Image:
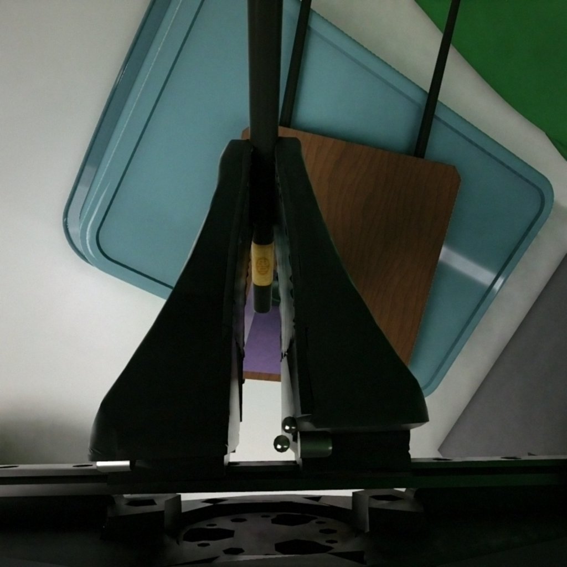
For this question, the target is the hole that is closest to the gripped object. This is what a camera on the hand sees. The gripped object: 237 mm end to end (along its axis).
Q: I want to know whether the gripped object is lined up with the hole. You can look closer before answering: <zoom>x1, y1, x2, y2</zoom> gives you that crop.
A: <zoom>180, 220, 330, 370</zoom>
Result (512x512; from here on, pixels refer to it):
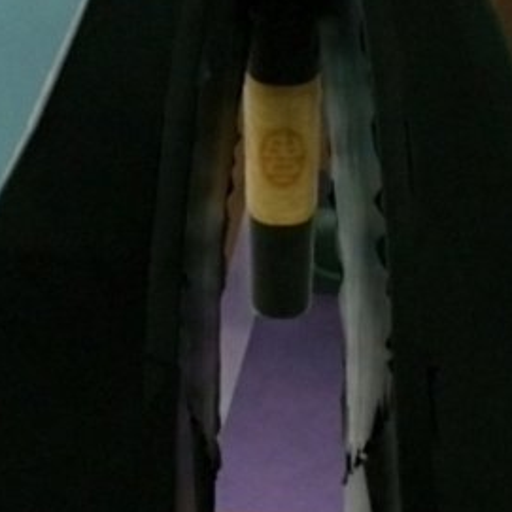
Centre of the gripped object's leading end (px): (280, 297)
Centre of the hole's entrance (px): (346, 245)
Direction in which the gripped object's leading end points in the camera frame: [-0.05, 0.63, 0.78]
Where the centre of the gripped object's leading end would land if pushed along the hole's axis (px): (275, 315)
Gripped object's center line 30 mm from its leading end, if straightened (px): (346, 80)
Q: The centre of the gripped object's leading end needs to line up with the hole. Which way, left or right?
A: Right
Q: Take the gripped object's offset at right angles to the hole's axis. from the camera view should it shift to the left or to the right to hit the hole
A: to the right
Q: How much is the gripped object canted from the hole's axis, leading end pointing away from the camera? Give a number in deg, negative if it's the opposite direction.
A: 13
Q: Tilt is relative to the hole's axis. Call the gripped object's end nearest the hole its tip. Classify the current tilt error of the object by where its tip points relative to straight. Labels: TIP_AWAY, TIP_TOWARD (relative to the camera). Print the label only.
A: TIP_AWAY
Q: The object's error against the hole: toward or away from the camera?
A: Toward
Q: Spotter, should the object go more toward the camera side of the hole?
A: No
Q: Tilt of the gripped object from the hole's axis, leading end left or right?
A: Right
